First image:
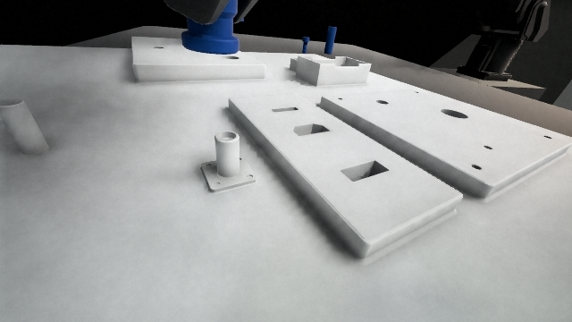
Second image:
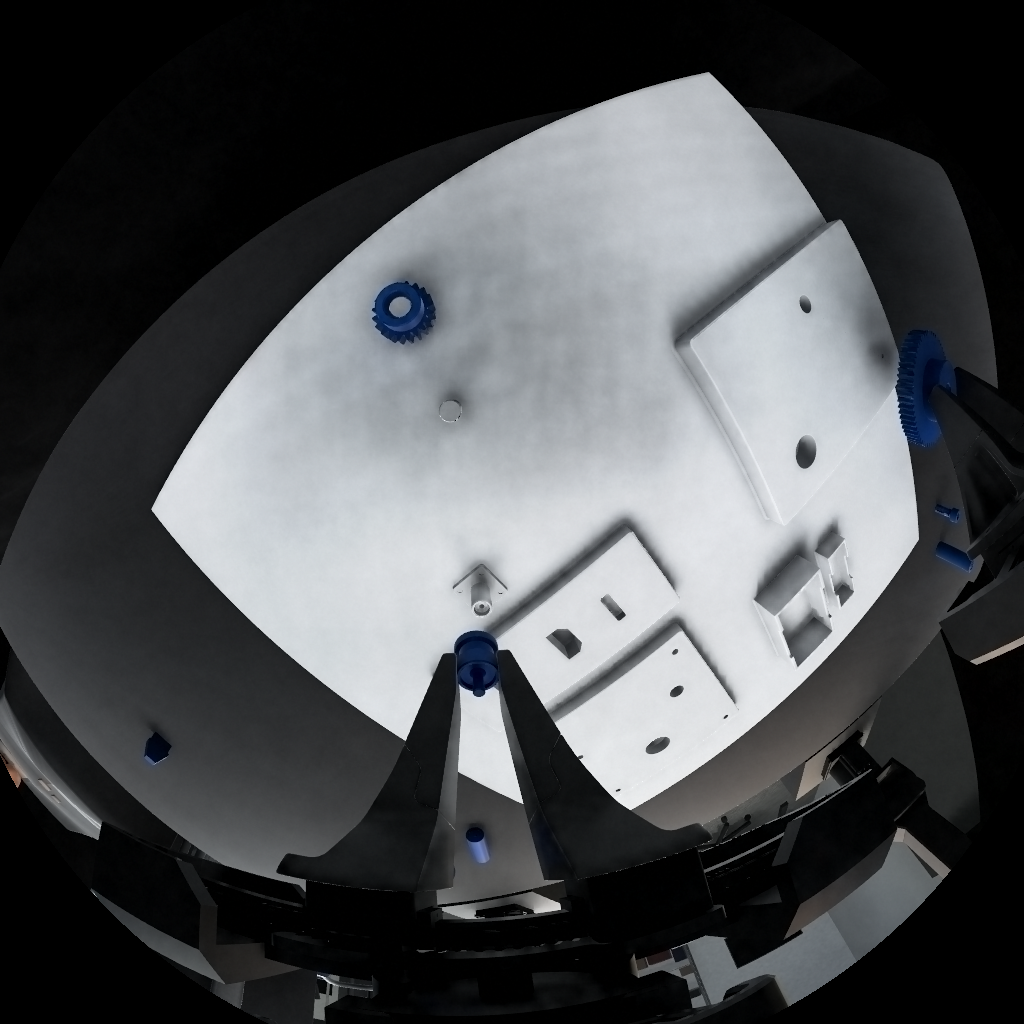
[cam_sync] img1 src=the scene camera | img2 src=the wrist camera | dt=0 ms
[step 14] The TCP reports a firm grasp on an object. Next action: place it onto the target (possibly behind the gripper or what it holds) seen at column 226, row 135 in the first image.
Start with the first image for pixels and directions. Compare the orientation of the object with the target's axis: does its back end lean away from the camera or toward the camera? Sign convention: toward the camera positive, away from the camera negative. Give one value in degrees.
1
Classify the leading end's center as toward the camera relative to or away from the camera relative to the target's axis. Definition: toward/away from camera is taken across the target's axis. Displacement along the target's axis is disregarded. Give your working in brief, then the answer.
The first image: leading end at [211, 49], target at [226, 135]
The second image: leading end at [475, 647], target at [481, 609]
Let g be the gap along the axis, d the offset away from the first image's camera, and s the offset to the right in the first image
s ≈ -3.1 mm
In the first image it looks 23.4 mm out along the axis: 0.89 g + 0.46 d + 0.01 s = 23.4
In the second image it looks -3.1 mm across the axis (right is positive): 0.92 d + 0.39 s = -3.1
Solving: g = 27.4 mm, d = -2.1 mm
Final answer: Toward
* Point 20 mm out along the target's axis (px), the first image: [224, 76]
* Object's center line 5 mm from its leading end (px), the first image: [210, 28]
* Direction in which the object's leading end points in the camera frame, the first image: [-0.13, 0.83, 0.54]
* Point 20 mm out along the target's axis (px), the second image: [484, 638]
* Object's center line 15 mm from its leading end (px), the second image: [478, 677]
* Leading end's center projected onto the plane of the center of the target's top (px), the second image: [473, 605]
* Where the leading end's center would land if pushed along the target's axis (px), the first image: [217, 138]
